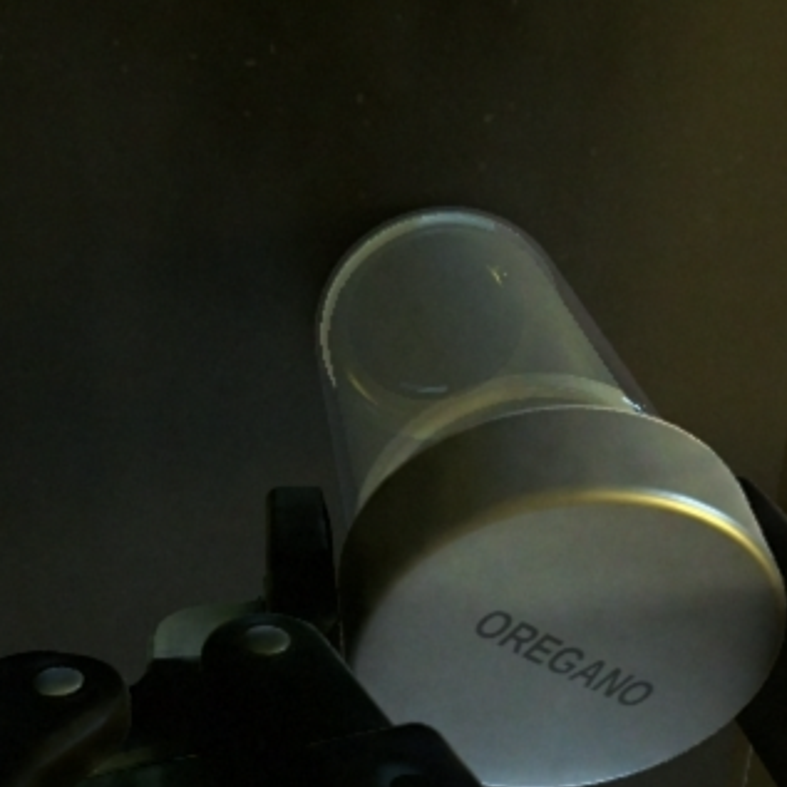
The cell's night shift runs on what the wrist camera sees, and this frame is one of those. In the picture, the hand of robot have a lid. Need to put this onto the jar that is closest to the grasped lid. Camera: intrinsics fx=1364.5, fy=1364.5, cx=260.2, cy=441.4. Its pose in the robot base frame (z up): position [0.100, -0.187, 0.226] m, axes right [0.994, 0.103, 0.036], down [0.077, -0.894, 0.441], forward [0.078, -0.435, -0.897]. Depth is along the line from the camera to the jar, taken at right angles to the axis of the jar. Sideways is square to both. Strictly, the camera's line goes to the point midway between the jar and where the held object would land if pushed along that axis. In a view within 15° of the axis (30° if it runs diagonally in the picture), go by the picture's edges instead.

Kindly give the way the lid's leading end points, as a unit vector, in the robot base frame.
[-0.01, 0.22, -0.98]

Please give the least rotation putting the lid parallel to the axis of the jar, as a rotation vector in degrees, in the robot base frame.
[-13, -1, 0]

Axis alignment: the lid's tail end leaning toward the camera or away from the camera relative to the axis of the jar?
Away

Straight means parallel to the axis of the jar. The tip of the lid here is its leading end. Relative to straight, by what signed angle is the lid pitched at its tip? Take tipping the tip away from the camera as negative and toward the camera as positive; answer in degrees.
+11.3°

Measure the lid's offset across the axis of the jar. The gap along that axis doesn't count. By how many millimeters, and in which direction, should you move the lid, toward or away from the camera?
9.6 mm away from the camera

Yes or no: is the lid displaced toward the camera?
Yes

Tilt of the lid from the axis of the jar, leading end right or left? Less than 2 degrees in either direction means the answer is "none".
Right

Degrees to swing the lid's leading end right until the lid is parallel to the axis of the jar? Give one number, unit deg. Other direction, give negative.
-5.8

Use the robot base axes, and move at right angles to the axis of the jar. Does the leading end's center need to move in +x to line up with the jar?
Yes

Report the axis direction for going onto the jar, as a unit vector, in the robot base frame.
[0.00, 0.00, -1.00]
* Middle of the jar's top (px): (528,540)
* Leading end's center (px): (541,564)
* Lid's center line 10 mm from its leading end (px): (559,631)
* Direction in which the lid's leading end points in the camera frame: [-0.02, -0.63, 0.78]
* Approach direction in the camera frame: [-0.04, -0.44, 0.90]

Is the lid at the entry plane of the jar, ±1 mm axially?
No
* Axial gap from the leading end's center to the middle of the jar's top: 20.4 mm
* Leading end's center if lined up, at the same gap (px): (566,631)
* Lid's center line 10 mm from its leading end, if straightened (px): (562,615)
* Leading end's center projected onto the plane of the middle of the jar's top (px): (504,478)
